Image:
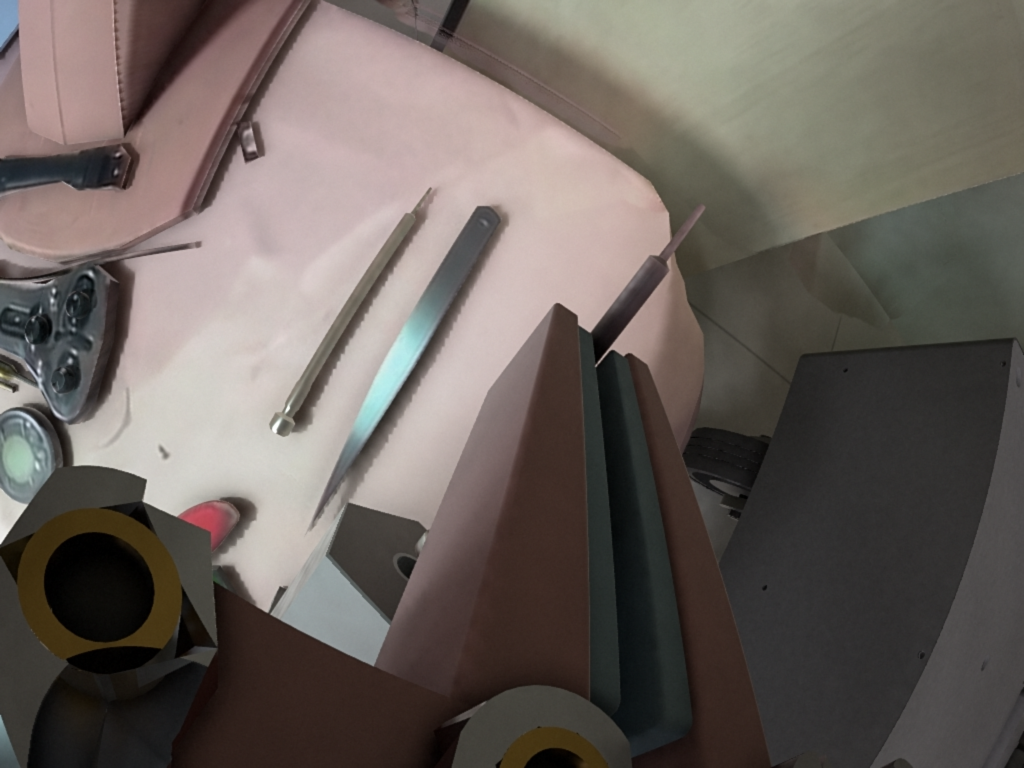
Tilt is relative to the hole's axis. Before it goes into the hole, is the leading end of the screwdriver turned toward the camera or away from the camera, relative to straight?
away
